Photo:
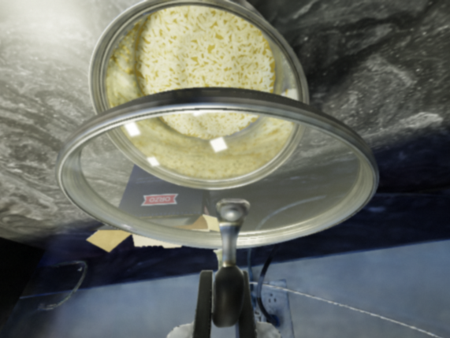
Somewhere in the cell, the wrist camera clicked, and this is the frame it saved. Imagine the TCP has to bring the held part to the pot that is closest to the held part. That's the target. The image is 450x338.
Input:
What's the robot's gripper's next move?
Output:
Swing the held part's tail end 8.2 deg closer to the camera, pivoting on its leading end. Move the held part 17.3 mm left and 3.2 mm farther from the camera. Then push it straight in.
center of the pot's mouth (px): (206, 130)
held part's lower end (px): (225, 197)
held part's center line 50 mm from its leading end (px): (223, 279)
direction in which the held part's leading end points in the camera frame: [-0.01, -0.88, 0.47]
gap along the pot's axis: 71.5 mm
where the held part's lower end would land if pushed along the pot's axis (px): (226, 129)
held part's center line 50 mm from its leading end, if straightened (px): (224, 277)
